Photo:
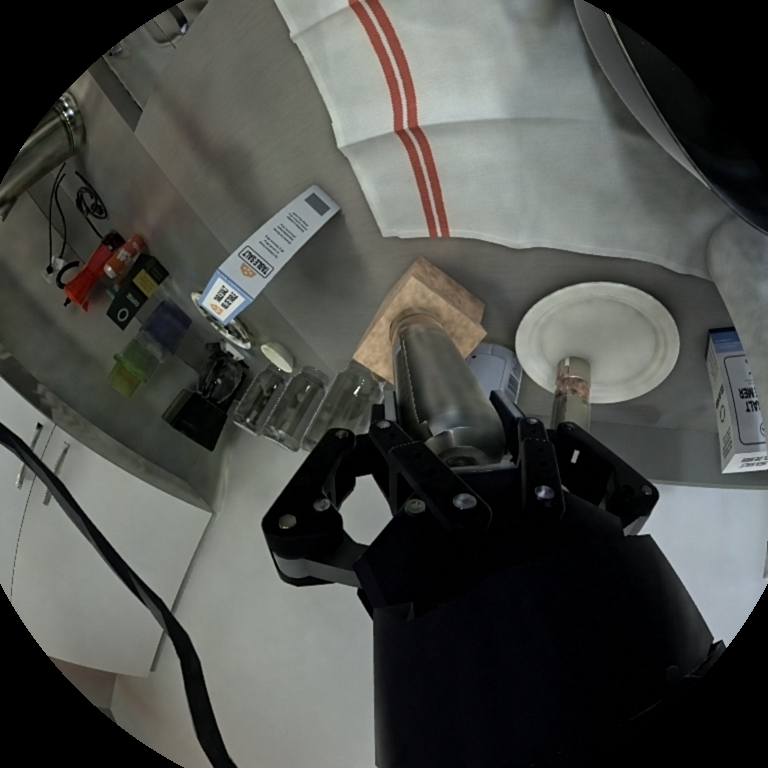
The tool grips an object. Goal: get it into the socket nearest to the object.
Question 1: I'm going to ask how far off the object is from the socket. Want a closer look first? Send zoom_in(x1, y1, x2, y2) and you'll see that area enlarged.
zoom_in(340, 260, 520, 440)
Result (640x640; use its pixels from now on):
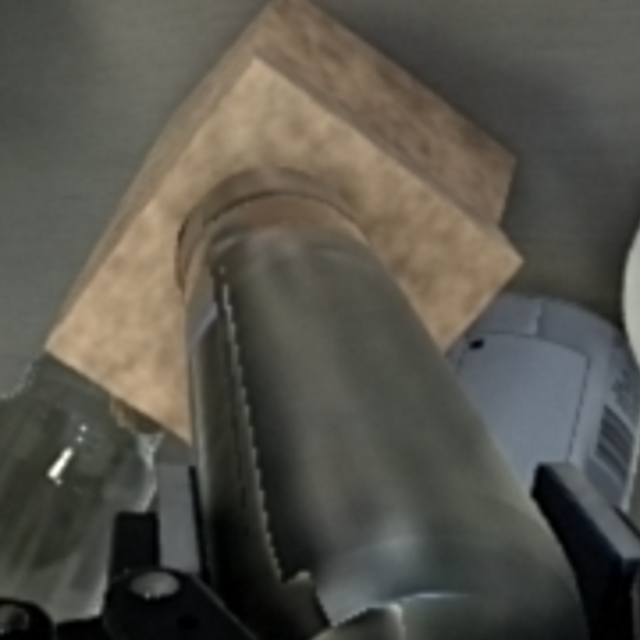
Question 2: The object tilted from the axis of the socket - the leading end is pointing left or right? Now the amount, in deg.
4° left
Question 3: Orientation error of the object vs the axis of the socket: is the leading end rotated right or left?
Left
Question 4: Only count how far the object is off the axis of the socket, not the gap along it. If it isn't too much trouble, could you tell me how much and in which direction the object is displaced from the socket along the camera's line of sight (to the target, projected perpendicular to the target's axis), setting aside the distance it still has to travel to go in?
4.1 mm toward the camera
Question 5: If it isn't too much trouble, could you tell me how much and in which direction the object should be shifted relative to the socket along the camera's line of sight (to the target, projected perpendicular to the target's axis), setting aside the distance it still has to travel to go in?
4.1 mm away from the camera
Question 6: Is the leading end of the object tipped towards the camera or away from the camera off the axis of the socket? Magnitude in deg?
1° away
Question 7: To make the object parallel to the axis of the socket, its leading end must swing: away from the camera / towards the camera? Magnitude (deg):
1° towards
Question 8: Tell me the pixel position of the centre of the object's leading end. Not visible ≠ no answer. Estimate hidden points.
(270, 252)
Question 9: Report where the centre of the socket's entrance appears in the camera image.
(268, 263)
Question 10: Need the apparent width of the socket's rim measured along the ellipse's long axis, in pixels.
187
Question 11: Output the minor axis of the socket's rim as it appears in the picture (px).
176
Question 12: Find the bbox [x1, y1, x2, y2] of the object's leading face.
[180, 164, 358, 336]
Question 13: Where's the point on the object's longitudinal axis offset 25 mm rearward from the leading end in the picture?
(278, 278)
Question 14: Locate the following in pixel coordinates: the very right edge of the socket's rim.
(361, 258)
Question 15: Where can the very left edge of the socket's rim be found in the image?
(174, 268)
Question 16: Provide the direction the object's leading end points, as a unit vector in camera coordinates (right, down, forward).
[0.00, -0.45, 0.89]
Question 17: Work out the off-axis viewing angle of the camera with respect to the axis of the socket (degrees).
19
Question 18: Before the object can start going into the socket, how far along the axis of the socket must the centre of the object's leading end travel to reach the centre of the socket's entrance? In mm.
Hard to tell at this size: roughly 0 to 25 mm. A closer look would help.
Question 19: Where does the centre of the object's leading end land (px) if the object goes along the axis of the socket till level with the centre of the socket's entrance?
(270, 250)
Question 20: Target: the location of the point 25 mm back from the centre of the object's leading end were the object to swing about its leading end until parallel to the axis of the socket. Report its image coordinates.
(272, 280)
